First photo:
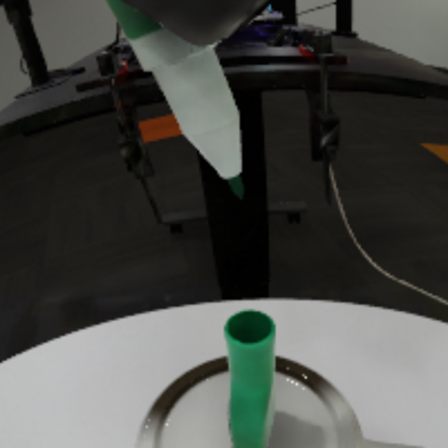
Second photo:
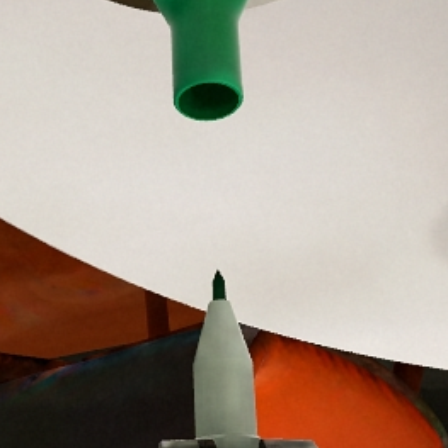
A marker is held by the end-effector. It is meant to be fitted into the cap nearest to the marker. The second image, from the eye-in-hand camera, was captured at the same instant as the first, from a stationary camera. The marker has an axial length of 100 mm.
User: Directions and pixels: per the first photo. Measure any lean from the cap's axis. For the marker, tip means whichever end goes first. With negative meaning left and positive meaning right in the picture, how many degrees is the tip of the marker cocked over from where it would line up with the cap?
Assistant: 14.3°
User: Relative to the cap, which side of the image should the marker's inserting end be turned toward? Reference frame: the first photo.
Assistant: Left
